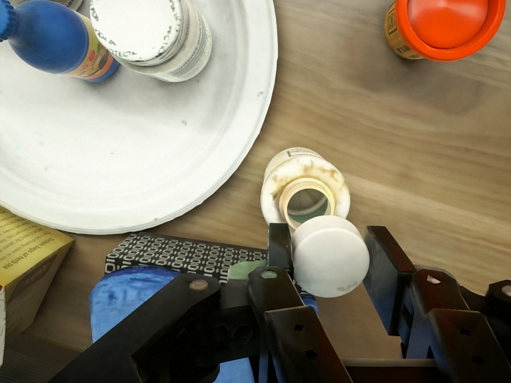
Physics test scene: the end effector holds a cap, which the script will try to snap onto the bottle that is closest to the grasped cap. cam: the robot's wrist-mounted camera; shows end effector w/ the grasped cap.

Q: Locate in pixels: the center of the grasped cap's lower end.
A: (325, 250)

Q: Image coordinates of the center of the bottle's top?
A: (308, 210)

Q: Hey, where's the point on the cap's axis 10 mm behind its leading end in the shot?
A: (330, 263)

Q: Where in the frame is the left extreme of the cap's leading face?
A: (287, 250)

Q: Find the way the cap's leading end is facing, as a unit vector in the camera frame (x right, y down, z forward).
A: [-0.02, -0.32, 0.95]

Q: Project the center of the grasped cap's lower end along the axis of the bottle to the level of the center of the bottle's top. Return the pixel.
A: (316, 227)

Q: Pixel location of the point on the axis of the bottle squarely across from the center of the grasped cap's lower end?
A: (316, 229)

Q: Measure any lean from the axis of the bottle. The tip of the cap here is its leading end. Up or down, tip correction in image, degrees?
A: Down 9°

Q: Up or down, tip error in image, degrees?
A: Up 9°

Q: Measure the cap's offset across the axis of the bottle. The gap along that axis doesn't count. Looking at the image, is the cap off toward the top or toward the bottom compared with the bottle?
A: It's off toward the bottom of the image.

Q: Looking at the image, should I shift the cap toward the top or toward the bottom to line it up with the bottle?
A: Shift it toward the top of the image.

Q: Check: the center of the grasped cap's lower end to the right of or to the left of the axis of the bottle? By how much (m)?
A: 0.0035 m right

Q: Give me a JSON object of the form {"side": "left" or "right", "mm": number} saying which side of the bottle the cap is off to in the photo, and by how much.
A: {"side": "right", "mm": 3.5}

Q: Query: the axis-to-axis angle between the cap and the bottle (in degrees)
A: 10
